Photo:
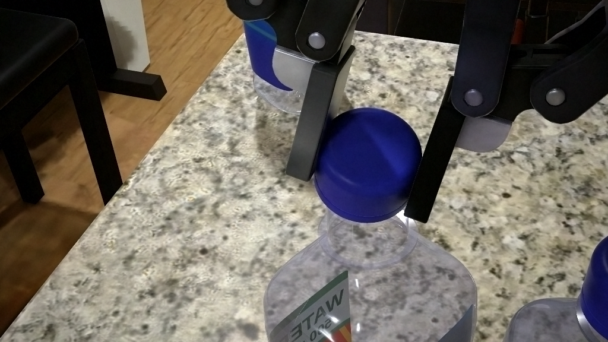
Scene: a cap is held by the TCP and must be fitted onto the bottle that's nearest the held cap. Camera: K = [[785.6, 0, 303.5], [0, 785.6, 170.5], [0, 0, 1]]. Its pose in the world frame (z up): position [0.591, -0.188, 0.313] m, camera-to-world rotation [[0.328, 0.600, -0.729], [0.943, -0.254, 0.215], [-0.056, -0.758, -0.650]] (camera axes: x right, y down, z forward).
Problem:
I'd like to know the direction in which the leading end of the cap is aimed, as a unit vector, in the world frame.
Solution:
[-0.33, -0.01, -0.94]
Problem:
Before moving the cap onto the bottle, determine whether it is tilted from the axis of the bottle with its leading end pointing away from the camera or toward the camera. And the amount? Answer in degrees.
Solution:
17.8 deg away
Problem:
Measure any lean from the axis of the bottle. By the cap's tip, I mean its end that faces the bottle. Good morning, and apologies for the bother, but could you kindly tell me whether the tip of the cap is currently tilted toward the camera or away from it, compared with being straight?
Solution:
Away
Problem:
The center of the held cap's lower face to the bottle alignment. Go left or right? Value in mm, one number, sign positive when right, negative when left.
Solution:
1.1
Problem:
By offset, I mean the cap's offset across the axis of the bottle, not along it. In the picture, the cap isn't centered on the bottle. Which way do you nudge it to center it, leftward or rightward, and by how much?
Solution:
Rightward, 1.1 mm
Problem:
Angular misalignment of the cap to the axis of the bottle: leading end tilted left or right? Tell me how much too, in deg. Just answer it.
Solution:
7.9 deg left
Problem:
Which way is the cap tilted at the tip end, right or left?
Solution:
Left
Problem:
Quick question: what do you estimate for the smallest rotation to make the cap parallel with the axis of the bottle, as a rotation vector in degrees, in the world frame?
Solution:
[1, -19, 0]
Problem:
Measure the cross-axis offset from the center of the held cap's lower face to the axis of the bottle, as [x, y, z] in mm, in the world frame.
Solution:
[1.4, 0.6, 0.0]
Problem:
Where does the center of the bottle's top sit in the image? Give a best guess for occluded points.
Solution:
(367, 197)
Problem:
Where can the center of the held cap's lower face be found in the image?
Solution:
(363, 178)
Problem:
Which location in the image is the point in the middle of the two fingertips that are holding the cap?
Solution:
(361, 182)
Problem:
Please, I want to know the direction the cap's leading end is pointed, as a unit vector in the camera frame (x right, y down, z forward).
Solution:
[-0.07, 0.52, 0.85]
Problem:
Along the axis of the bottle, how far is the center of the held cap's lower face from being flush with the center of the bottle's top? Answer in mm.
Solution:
6.9 mm
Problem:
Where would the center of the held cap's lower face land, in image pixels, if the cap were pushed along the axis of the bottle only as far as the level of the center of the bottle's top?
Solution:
(363, 195)
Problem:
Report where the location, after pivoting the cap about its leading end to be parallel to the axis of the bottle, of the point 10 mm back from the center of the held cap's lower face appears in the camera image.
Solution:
(363, 153)
